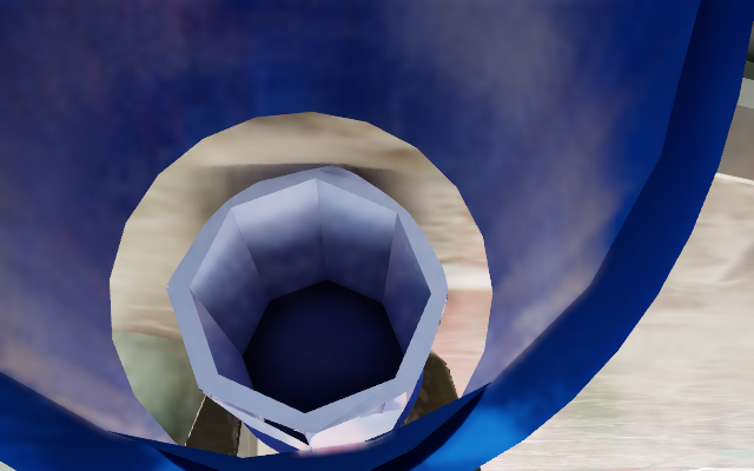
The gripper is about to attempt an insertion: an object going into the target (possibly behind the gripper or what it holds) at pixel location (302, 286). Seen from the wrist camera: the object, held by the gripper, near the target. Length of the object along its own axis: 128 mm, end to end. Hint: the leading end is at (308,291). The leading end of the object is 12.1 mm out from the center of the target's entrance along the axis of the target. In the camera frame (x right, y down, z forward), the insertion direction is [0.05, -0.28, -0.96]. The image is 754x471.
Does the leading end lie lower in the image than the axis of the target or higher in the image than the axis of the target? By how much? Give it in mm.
2.4 mm higher
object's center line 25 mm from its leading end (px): (322,353)
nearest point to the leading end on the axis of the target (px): (309,328)
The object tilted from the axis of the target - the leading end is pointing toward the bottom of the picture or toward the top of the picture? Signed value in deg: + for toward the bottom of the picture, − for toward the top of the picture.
-1
